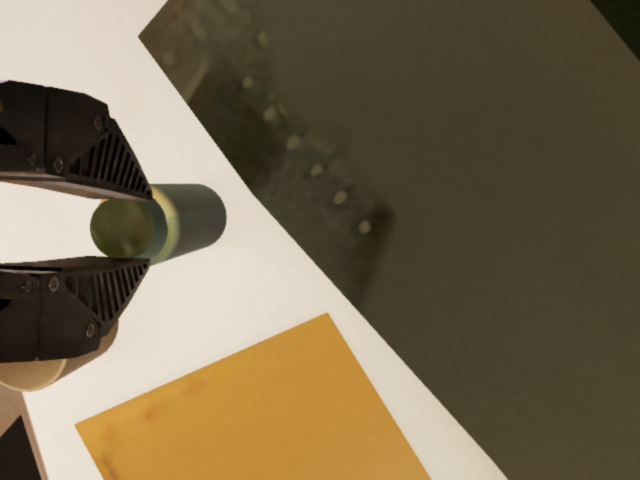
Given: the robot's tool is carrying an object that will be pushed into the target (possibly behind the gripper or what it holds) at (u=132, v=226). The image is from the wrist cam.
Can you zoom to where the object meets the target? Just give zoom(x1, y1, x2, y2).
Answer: zoom(20, 150, 180, 310)
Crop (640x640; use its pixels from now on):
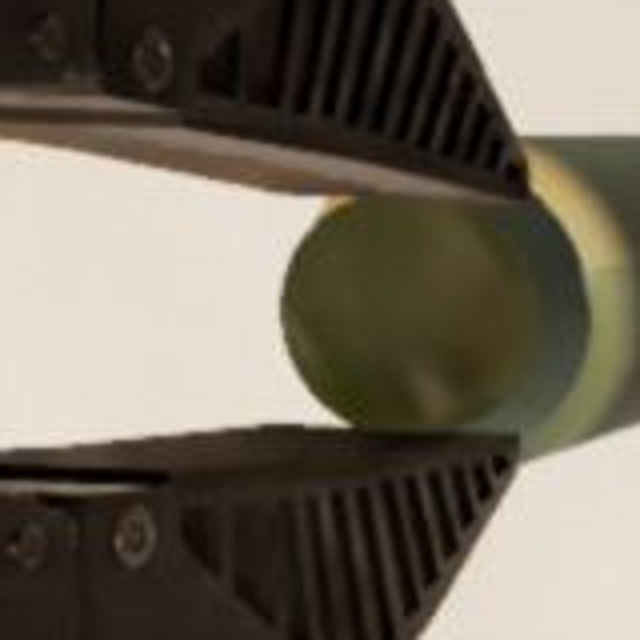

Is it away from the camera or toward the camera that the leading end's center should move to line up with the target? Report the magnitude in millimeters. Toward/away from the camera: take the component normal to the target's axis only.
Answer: Toward, 0.2 mm

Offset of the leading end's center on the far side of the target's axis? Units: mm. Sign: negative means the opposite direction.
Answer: 0.2

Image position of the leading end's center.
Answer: (427, 311)

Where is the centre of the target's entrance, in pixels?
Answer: (451, 307)

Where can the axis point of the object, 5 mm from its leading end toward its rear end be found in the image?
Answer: (403, 315)

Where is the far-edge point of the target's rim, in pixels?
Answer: (319, 330)

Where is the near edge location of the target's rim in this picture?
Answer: (588, 284)

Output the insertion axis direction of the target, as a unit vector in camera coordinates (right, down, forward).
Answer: [0.16, -0.12, 0.98]

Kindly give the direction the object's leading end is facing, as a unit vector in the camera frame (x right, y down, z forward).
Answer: [0.10, -0.11, 0.99]

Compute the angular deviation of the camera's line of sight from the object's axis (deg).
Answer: 28.8°

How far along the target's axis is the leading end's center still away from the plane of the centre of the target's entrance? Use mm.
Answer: 4.4 mm

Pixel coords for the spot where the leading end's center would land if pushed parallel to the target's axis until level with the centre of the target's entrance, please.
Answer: (450, 307)

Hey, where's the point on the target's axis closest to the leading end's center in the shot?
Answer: (429, 311)
